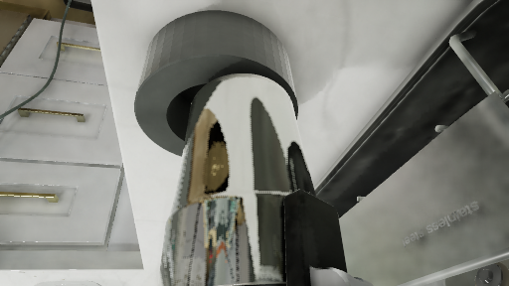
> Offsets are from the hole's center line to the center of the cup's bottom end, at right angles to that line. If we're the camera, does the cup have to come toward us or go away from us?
away from us
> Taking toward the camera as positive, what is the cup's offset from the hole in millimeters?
15.1 mm
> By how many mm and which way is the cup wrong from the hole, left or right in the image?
13.6 mm right
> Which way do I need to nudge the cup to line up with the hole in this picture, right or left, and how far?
Left, 13.6 mm
